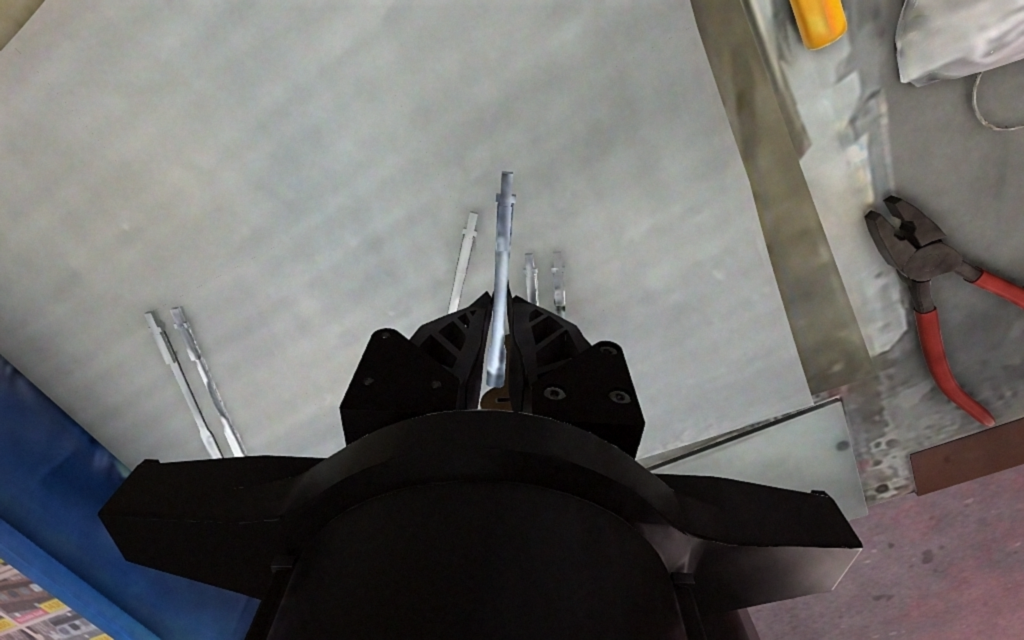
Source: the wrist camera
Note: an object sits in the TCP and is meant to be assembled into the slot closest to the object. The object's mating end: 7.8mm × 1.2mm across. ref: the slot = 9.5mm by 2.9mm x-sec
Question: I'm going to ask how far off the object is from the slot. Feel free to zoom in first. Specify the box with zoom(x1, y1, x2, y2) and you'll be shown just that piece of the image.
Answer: zoom(450, 310, 550, 410)
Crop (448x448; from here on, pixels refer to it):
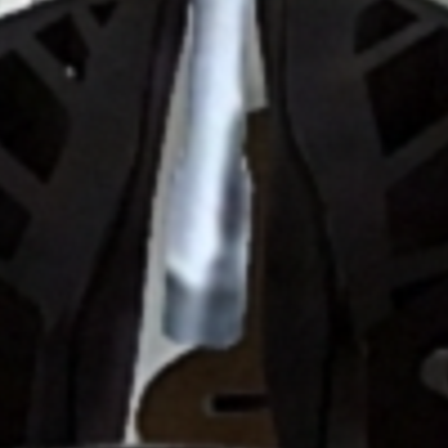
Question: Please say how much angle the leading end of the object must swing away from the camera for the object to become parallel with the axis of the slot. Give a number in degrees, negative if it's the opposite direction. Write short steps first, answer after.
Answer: If it were straight, the object would be seen about 56° from end-on
It's seen about 50° from end-on
Its tail end leans 56 - 50 = 6° nearer to the camera, so its leading end points further from the camera
So: -6
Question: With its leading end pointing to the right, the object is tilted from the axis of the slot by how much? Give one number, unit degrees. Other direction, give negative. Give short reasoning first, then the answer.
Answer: Leading end at [201, 344]
30 mm back along its center line: [216, 87]
If it were straight, that would be at [165, 73]
The difference has a component of 48.9 px to the right
At about 11.0 px/mm, that's 48.9 / 11.0 = 4.4 mm
Its tail end leans asin(4.4 / 30) = 8° that way, so its leading end points to the left
So: -8
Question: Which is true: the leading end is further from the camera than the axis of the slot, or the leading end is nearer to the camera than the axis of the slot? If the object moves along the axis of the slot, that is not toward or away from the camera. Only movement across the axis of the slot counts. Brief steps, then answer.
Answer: Leading end at [201, 344], slot at [261, 401]
Gap along the axis ≈ 3.6 mm
Pushed straight in, it lands at [205, 374]
Its miss has a component of 33.6 px further from the camera
Scale that way ≈ 5.99 px/mm
Offset = 33.6 / 5.99 = 5.6 mm
So: Further
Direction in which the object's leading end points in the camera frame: [-0.06, 0.85, 0.53]
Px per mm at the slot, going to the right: 10.4
